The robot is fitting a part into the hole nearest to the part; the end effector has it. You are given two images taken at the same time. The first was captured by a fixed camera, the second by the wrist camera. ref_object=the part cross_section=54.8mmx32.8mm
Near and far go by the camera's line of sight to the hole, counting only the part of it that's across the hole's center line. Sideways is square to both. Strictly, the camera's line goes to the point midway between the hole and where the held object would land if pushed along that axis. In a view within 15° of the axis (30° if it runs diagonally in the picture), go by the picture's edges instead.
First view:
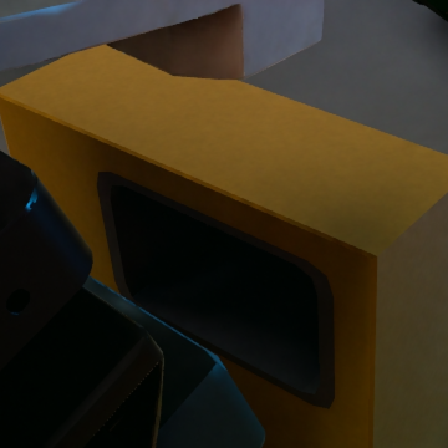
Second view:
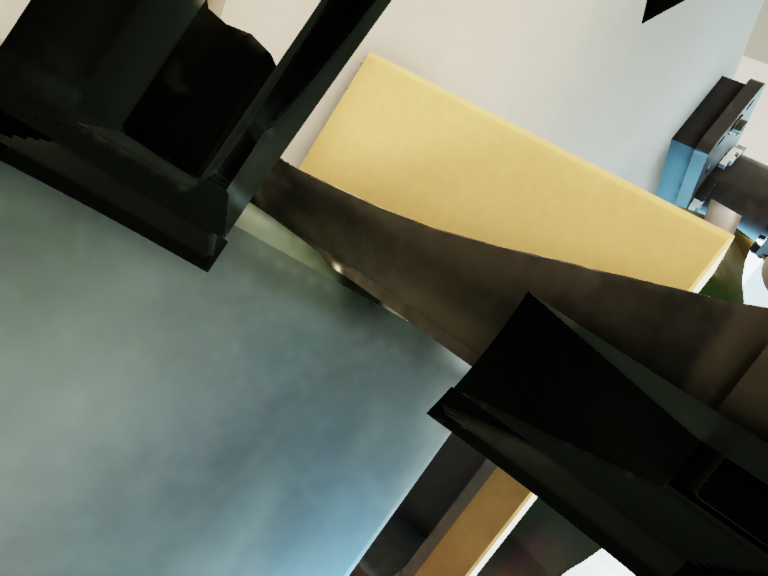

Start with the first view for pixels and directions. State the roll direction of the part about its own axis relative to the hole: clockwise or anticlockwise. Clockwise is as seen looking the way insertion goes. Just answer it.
Anticlockwise

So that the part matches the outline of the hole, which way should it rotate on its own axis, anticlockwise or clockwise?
Clockwise

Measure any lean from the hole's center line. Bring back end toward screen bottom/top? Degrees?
Toward screen top, 9°

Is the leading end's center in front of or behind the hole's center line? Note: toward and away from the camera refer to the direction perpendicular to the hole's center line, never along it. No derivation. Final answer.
In front

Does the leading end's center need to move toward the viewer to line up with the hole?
No

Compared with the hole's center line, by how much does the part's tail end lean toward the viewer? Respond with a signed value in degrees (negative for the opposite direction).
-17
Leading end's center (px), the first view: (158, 337)
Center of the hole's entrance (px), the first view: (211, 288)
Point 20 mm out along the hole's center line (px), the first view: (144, 341)
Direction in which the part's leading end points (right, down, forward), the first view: [0.60, -0.69, 0.40]
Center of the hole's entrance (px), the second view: (401, 425)
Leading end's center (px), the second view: (354, 445)
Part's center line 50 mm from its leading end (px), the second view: (53, 372)
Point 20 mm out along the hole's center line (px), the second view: (351, 435)
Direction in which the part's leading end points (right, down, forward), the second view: [0.62, 0.37, 0.69]
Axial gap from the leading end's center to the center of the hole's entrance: 18 mm
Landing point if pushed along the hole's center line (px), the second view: (398, 434)
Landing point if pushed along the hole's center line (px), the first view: (218, 289)

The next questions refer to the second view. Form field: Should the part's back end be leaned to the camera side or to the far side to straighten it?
The back end should be leaned 8° to the camera side.

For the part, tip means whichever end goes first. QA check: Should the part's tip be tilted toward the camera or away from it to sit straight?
The tip should be tilted 8° away from the camera.
